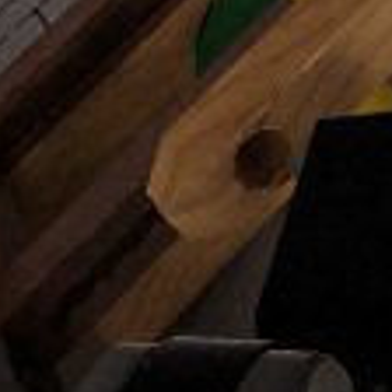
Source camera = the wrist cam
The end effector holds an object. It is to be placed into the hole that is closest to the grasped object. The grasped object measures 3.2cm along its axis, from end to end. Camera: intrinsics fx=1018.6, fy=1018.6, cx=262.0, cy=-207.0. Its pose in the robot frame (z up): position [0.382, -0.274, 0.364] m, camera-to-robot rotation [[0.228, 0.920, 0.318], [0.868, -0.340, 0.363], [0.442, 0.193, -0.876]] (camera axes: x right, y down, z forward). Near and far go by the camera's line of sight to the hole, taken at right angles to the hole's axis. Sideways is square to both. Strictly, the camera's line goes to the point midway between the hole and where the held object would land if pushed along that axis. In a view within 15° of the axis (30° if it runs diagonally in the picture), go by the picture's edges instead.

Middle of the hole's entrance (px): [263, 157]
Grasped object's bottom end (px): [295, 166]
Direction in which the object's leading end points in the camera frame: [-0.69, 0.09, 0.72]
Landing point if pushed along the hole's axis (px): [275, 145]
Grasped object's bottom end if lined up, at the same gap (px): [282, 179]
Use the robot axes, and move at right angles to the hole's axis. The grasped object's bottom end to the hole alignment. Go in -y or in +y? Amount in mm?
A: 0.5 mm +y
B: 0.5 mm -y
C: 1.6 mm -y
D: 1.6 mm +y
C
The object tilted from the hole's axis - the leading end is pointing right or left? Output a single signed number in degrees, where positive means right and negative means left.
-24
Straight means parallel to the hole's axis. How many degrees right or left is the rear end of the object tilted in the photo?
24° right.
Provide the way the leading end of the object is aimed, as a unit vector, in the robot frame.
[0.16, -0.37, -0.92]
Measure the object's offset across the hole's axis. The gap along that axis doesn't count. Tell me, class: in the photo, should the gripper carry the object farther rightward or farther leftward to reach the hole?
It should carry it farther leftward.
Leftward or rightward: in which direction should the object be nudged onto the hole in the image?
Leftward
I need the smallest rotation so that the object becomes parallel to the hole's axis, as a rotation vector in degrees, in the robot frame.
[22, 9, 0]
